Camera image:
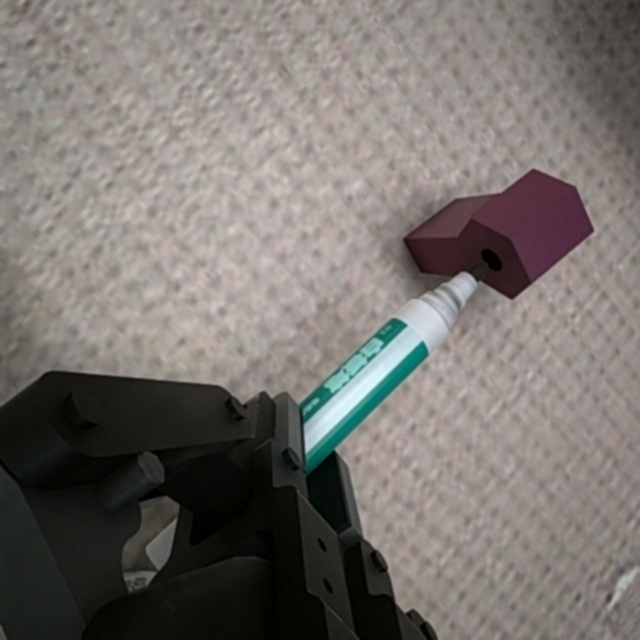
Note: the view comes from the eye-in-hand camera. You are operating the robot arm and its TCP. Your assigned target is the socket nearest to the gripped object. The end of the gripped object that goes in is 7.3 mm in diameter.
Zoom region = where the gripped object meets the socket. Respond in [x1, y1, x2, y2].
[410, 220, 530, 340]
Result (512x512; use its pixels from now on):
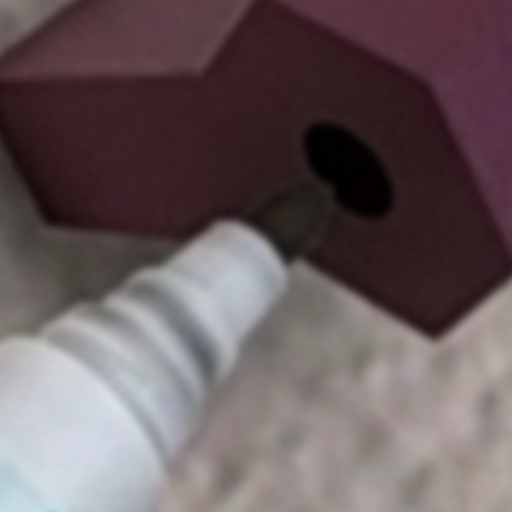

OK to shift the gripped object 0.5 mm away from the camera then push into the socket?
Not yet. Swing the gripped object's back end 4 degrees up in the image, pivoting on its leading end. Then make that move, and guide it straight in.

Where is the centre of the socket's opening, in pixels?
(347, 170)

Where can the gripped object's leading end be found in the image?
(323, 186)

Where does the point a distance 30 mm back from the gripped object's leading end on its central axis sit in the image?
(48, 450)

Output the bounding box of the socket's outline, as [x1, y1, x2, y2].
[303, 122, 393, 218]

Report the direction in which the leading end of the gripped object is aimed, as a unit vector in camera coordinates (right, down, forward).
[0.72, -0.64, 0.27]

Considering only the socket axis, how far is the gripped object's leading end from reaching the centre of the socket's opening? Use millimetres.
2.7 mm

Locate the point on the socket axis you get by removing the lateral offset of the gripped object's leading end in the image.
(322, 191)

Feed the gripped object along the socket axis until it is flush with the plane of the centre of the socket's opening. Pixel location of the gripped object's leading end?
(349, 166)

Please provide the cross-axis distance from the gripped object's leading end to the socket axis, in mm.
0.6 mm
